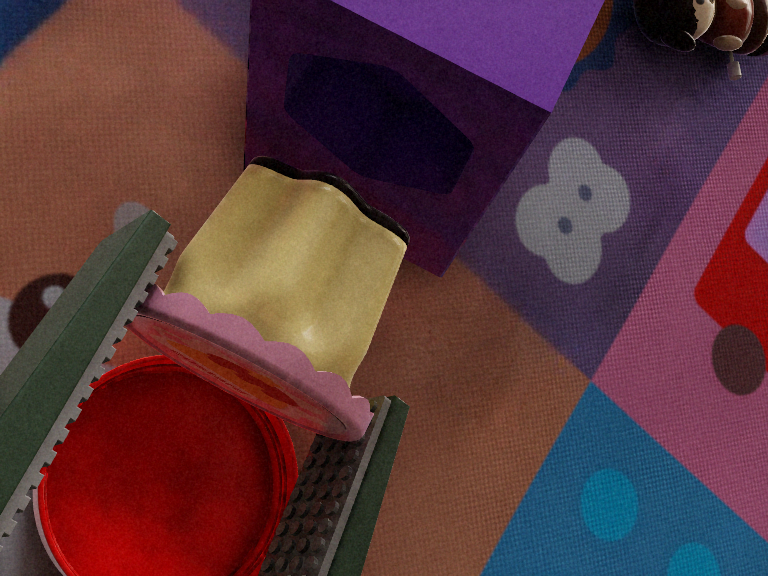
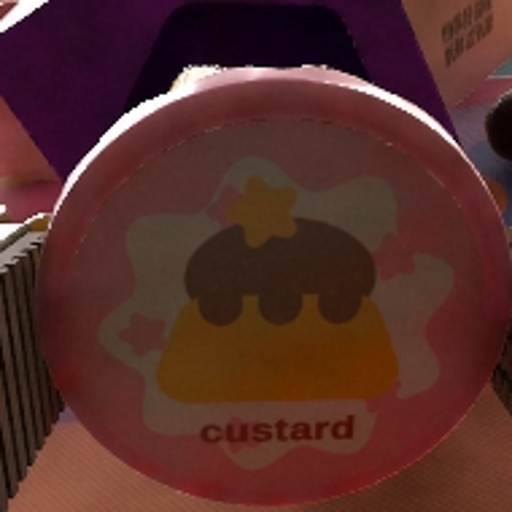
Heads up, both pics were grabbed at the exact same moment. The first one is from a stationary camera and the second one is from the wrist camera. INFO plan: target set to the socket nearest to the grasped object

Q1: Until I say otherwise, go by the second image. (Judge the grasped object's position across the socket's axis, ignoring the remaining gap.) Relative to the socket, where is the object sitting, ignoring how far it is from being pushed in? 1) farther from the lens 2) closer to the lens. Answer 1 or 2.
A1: 2
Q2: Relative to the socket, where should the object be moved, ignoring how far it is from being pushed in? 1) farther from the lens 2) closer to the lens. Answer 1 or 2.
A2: 1
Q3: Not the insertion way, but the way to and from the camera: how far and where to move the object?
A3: 1 mm farther from the camera
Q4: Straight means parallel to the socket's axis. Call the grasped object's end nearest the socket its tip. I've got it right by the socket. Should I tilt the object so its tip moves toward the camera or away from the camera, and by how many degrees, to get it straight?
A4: Tip away from the camera, 3°
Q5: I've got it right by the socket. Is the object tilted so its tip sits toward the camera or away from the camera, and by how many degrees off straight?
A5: Tip toward the camera, 3°
